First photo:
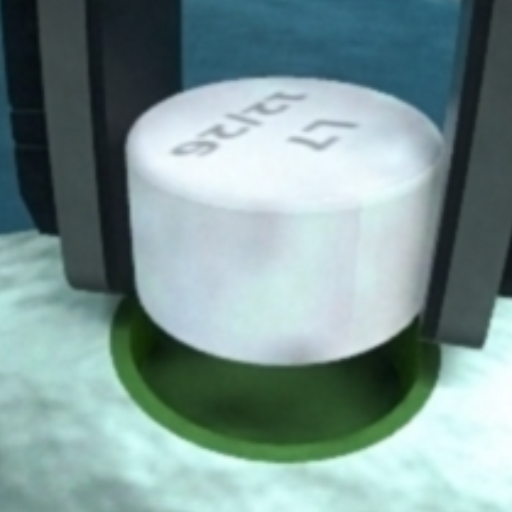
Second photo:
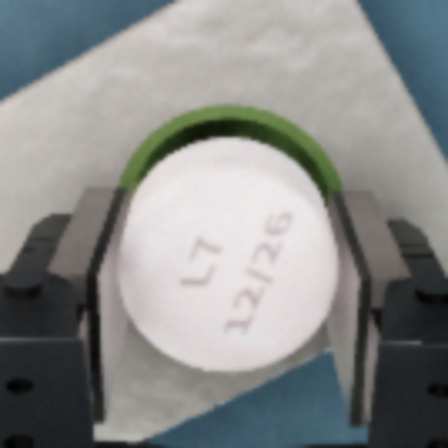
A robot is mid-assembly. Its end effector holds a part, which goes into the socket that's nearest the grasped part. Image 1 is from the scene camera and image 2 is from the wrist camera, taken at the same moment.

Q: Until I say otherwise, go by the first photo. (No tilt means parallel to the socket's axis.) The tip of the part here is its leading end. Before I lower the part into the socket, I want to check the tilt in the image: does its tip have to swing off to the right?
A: No
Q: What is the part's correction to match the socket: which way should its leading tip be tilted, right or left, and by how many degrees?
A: Left, 4 degrees
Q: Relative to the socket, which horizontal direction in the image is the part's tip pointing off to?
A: Right
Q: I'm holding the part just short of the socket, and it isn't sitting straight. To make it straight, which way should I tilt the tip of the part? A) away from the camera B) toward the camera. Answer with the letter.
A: A
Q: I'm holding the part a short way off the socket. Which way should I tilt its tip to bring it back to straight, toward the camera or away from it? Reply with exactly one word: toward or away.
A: away
